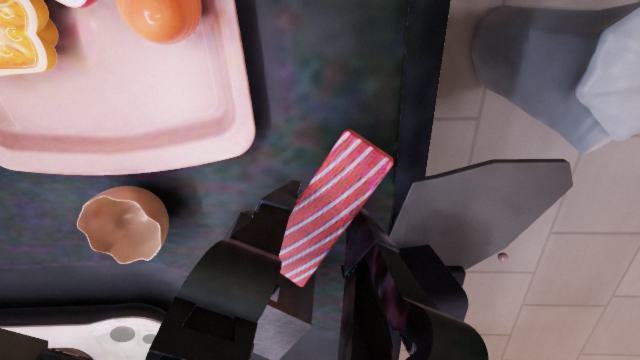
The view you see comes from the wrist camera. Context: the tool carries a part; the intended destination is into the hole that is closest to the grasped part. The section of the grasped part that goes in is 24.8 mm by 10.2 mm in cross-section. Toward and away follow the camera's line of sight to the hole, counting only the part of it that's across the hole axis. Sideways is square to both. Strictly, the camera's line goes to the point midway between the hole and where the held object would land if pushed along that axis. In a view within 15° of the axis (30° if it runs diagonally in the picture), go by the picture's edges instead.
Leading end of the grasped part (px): [283, 268]

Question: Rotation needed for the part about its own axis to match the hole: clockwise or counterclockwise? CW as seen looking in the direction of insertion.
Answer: Counterclockwise

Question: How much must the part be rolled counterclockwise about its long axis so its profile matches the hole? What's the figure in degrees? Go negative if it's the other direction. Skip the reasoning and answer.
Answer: 15
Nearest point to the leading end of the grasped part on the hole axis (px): [268, 267]
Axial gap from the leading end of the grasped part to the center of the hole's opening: 12.6 mm
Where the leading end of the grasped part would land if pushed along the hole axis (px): [271, 284]

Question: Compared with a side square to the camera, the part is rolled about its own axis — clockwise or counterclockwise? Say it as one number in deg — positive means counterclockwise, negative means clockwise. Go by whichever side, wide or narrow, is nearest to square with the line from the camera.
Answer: 2
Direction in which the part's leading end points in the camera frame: [-0.53, 0.80, 0.29]

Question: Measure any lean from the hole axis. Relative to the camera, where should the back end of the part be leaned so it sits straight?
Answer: Toward the camera

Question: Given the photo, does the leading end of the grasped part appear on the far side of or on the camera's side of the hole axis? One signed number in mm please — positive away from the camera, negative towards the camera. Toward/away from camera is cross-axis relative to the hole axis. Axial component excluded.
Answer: 5.9

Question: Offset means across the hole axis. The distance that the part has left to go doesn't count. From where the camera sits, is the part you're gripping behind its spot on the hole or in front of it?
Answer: Behind

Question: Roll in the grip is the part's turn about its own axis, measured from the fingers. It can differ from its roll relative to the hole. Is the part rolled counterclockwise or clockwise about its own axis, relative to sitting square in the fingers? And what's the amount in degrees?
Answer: Clockwise, 18°
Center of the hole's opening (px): [256, 283]
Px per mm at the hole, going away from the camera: 1.5
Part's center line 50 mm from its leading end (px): [339, 189]
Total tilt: 9°
